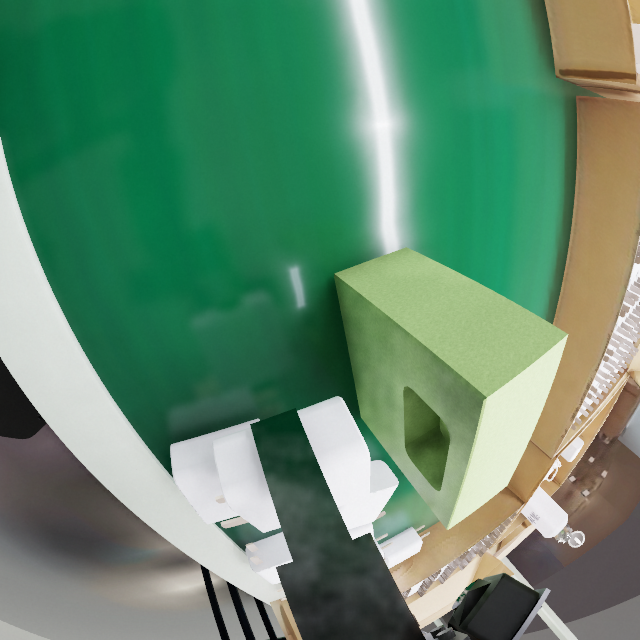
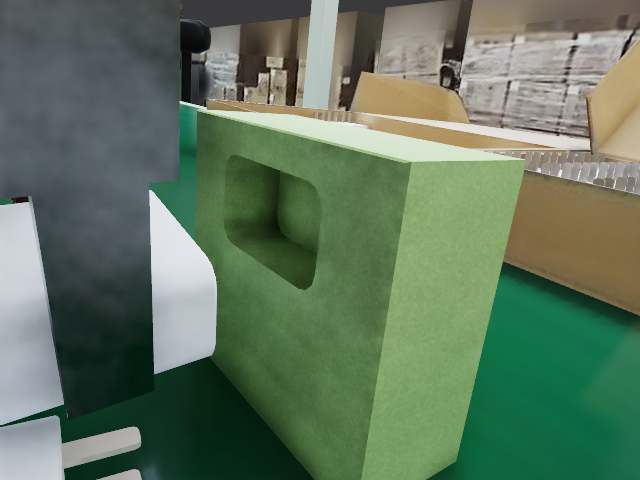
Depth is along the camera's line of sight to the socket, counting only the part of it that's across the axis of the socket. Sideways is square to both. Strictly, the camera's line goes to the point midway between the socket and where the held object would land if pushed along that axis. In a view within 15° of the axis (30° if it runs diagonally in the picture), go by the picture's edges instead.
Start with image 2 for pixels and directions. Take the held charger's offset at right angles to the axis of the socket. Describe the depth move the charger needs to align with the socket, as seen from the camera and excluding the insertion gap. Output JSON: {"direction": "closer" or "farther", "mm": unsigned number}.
{"direction": "closer", "mm": 6.0}
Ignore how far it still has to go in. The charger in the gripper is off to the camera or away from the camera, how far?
Away from the camera, 6.0 mm.
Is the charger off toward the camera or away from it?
away
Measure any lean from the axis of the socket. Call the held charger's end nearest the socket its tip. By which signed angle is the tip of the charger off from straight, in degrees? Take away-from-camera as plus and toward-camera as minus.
-2.9°
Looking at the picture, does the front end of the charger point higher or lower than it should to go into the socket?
higher
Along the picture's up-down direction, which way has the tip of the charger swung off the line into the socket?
Upward
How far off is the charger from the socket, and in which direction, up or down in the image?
10.6 mm down
